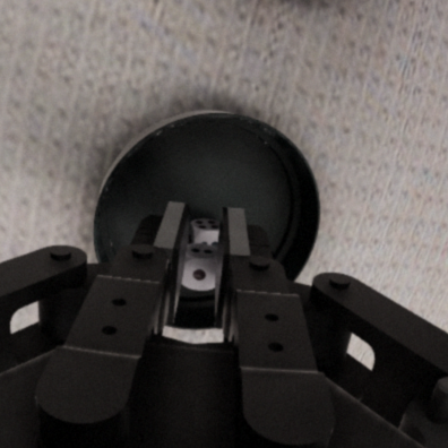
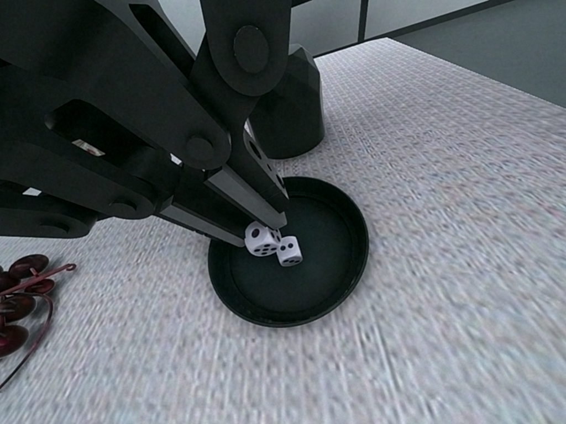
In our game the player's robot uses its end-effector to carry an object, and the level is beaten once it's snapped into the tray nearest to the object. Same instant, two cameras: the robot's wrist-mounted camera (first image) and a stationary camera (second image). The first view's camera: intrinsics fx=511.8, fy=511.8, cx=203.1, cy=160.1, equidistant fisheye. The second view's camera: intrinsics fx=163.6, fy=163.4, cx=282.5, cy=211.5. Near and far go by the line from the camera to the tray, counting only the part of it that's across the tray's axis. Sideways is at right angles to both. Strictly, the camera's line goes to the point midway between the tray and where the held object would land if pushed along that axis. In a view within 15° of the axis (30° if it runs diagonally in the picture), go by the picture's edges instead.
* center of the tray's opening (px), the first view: [213, 230]
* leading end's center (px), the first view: [201, 258]
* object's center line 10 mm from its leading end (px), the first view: [199, 272]
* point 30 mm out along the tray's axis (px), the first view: [239, 270]
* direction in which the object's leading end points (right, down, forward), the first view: [0.04, -0.28, 0.96]
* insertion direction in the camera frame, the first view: [-0.24, -0.26, 0.94]
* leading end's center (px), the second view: [270, 241]
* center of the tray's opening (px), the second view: [280, 230]
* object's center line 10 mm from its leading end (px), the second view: [257, 234]
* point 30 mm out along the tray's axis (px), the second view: [260, 190]
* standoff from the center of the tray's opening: 5.7 mm
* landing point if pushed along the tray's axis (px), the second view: [274, 246]
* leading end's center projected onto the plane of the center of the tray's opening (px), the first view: [197, 251]
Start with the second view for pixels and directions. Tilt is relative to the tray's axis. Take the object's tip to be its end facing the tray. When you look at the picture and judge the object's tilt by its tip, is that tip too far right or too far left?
The tip is too far right.
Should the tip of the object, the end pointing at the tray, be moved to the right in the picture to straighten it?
No
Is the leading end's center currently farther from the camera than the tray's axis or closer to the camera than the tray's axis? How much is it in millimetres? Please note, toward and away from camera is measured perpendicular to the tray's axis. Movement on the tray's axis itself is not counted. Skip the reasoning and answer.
6.1 mm closer
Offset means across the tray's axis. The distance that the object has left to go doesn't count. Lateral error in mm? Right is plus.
-6.8 mm
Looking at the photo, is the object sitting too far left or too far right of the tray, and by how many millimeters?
Too far left, 6.8 mm
